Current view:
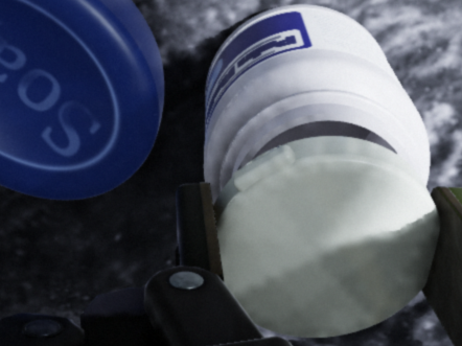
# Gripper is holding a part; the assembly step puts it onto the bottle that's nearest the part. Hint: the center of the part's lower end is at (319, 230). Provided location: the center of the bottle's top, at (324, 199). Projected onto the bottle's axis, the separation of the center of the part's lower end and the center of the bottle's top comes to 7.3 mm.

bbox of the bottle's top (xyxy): [231, 113, 418, 278]
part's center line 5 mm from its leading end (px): (323, 246)
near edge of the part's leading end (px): (295, 139)
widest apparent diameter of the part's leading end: 226 px
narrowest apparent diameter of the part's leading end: 175 px
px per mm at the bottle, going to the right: 5.1
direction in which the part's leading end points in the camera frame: [-0.01, -0.54, 0.84]
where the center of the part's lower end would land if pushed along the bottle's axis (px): (314, 212)
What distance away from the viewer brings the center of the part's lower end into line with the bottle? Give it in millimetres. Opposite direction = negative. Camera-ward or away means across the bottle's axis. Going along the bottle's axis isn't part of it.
-2
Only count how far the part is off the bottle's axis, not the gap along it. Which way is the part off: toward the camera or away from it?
Away from the camera, 2 mm.
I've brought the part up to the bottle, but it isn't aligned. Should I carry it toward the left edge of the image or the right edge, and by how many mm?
The right edge, 2 mm
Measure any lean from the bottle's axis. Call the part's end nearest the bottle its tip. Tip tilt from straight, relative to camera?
9° toward the camera.
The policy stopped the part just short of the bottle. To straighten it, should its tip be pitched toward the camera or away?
Its tip should be pitched away from the camera.
